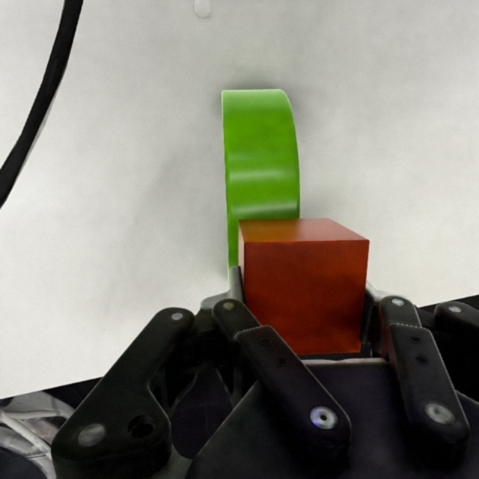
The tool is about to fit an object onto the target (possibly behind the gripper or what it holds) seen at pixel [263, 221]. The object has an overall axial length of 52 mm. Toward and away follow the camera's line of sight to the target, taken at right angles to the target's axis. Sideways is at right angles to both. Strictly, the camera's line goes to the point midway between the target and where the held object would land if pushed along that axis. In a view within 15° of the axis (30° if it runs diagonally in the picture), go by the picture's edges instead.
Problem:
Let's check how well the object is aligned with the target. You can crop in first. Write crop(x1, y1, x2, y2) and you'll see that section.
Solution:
crop(150, 170, 340, 360)
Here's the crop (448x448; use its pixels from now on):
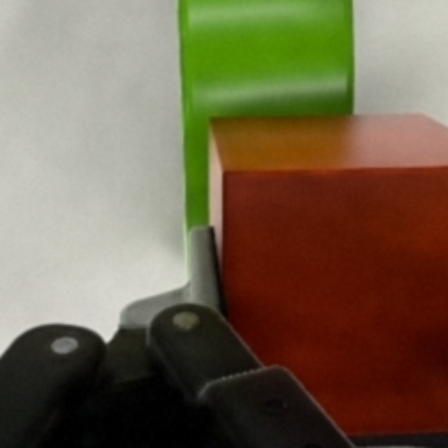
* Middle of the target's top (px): (269, 122)
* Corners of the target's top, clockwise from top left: (181, 75), (356, 68), (352, 167), (185, 175)
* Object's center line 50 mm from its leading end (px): (363, 303)
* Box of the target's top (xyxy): [181, 68, 356, 175]
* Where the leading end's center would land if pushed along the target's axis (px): (310, 211)
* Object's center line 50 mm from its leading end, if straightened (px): (363, 331)
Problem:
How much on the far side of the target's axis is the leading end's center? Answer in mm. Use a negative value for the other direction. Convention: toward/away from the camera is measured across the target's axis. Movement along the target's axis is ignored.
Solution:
25.3
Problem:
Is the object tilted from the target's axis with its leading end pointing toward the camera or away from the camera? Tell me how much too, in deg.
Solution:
Away, 6 degrees
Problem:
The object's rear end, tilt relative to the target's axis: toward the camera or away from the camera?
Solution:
Toward
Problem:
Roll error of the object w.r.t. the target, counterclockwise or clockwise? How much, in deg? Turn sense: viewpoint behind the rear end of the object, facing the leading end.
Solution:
Clockwise, 1 degree
